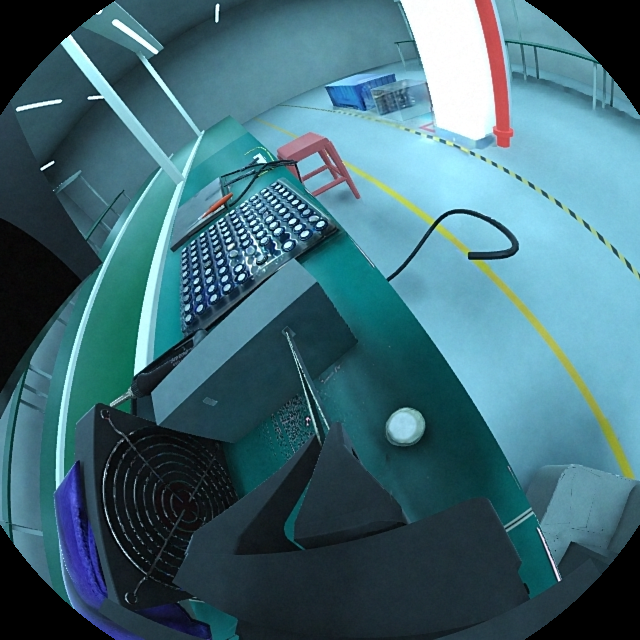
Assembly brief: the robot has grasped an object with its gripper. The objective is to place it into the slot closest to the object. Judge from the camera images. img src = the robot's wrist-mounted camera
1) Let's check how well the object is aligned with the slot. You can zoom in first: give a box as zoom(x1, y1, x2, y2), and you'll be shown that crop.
zoom(230, 300, 330, 400)
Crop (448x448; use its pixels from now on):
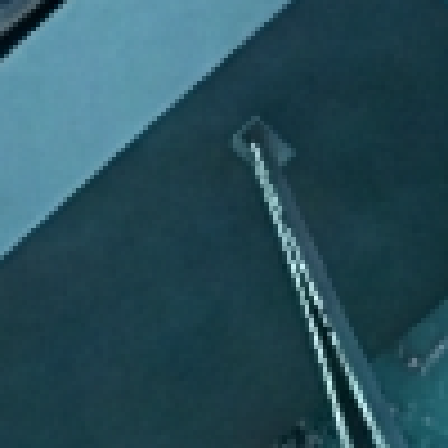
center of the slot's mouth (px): (261, 148)
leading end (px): (262, 152)
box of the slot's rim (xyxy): [235, 121, 289, 172]
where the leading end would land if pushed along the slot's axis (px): (245, 128)
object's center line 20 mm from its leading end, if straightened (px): (341, 263)
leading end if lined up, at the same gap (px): (278, 171)
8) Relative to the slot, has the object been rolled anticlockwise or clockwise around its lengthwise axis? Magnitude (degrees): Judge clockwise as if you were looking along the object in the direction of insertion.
Unclear from this view: somewhere between 5 degrees clockwise and 27 degrees anticlockwise. A closer look or another angle would help.
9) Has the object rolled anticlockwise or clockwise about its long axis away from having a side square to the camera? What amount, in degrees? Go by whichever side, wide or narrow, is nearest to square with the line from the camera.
Unclear from this view: somewhere between 4 degrees clockwise and 28 degrees anticlockwise. I'd look again from closer, or from another side.
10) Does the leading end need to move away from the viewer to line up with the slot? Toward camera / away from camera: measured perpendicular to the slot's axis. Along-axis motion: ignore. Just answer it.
yes
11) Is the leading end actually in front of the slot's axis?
yes
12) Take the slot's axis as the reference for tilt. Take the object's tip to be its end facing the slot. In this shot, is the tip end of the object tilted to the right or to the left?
It's tilted to the right.
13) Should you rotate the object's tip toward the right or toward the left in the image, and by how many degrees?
Toward the left, 13°
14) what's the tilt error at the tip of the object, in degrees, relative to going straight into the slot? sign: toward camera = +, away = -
+11°
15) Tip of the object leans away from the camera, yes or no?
No
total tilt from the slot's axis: 17 degrees
